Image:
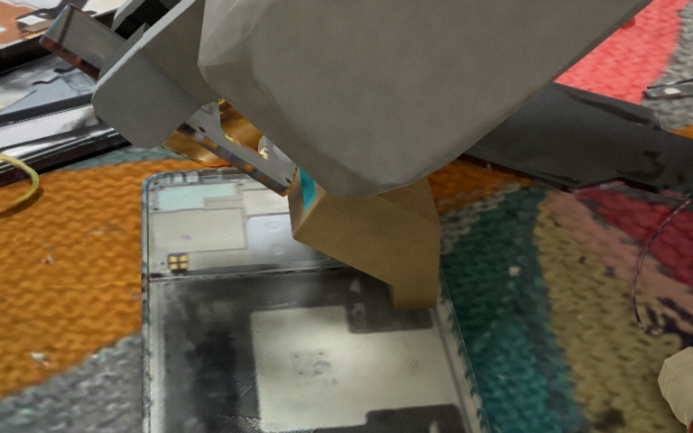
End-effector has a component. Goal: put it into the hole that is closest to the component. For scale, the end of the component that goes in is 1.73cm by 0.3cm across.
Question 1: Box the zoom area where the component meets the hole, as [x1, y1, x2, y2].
[130, 60, 350, 280]
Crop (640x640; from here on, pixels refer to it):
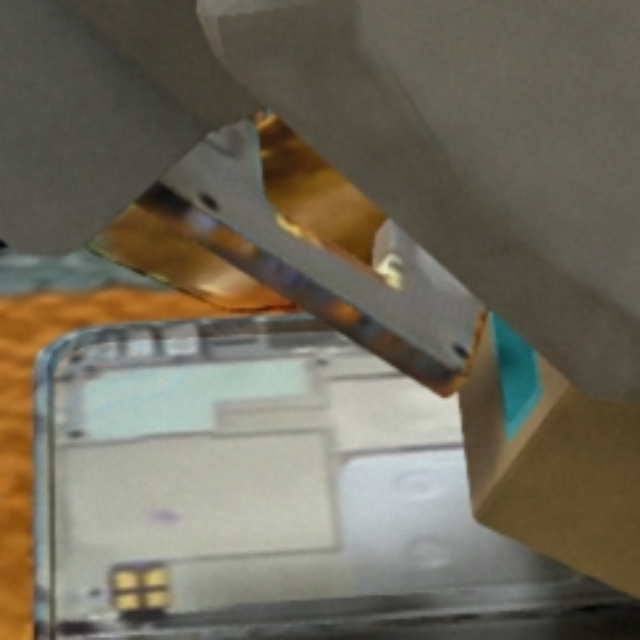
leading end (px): (480, 347)
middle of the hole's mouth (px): (513, 343)
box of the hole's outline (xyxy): [491, 264, 537, 427]
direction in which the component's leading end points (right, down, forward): [0.79, 0.52, 0.33]
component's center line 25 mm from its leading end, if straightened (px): (210, 214)
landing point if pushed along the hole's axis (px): (516, 364)
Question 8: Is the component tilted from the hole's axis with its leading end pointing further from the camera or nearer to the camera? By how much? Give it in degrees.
nearer, 3°
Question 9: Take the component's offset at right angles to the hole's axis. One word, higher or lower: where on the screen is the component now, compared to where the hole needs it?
lower
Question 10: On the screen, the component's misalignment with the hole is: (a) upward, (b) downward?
(b) downward
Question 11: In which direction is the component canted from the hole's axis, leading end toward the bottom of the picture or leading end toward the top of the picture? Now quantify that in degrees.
down, 7°
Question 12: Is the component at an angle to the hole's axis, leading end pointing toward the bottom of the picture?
yes
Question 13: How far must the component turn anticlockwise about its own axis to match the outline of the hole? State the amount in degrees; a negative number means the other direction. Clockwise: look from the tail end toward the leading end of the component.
5
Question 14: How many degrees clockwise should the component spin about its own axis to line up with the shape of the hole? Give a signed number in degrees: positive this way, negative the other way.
-5
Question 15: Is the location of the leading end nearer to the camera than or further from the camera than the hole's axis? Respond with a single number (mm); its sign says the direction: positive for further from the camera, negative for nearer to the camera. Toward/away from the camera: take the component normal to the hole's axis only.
-3
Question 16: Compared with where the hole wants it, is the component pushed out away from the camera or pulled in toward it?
Pulled in
